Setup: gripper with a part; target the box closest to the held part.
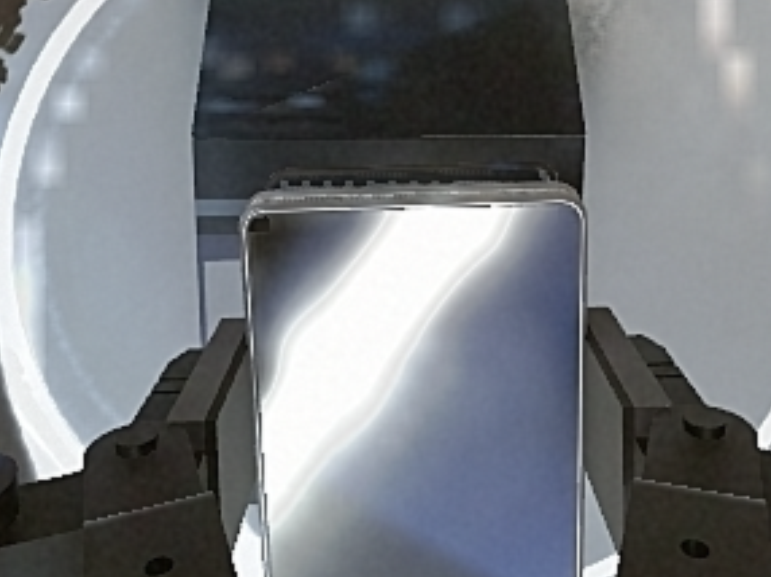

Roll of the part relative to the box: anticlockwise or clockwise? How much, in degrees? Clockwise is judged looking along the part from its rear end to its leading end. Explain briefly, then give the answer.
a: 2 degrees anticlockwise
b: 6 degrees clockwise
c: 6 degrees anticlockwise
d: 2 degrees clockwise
Across its leading end, its midline runs from x=276, y=361 to x=556, y=352
Matched to the box, that would run from x=276, y=357 to x=556, y=356
So it's rolled about 2° anticlockwise
So: a

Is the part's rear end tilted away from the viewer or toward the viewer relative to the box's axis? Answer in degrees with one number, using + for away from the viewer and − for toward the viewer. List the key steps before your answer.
If it were straight, the part would be seen about 31° from end-on
It's seen about 32° from end-on
Its rear end leans 32 - 31 = 1° away from the viewer, so its leading end points toward the viewer
So: 1

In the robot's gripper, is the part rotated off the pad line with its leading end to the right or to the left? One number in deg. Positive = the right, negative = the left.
0

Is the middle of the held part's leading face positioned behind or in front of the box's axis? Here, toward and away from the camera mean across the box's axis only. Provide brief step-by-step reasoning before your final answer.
Leading end at x=416, y=357, box at x=389, y=325
Gap along the axis ≈ 20.9 mm
Pushed straight on, it lands at x=413, y=301
Its miss has a component of 23.2 px toward the viewer
Scale that way ≈ 4.54 px/mm
Offset = 23.2 / 4.54 = 5.1 mm
So: In front

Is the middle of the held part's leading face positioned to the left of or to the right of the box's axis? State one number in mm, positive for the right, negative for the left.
4.9

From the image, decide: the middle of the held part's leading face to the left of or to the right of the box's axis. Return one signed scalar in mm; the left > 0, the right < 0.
-4.9

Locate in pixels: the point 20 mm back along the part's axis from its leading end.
x=419, y=428

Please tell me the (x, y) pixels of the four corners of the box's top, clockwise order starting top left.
x=189, y=129, x=588, y=128, x=572, y=503, x=205, y=508

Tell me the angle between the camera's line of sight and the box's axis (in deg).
29 degrees

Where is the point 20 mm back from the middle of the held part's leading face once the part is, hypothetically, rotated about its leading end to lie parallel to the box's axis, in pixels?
x=420, y=427

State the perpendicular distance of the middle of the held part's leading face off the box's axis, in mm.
7.1 mm
